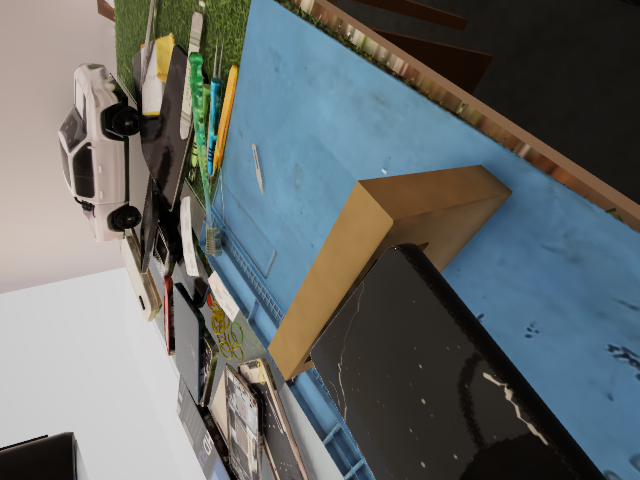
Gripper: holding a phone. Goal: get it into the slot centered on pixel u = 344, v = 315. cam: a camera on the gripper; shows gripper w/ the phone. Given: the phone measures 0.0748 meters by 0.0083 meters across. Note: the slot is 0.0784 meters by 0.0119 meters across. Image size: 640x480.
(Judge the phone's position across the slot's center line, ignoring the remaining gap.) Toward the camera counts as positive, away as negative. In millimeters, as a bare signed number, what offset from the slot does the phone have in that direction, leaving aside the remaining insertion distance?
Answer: 22.7
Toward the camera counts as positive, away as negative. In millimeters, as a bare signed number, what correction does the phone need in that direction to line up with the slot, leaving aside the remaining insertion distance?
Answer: -22.7
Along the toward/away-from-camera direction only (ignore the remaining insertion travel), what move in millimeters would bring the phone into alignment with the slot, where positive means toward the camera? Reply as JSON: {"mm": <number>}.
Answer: {"mm": -22.7}
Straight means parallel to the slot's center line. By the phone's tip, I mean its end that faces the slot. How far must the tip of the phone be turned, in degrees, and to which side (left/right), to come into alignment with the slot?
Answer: 3 degrees, left
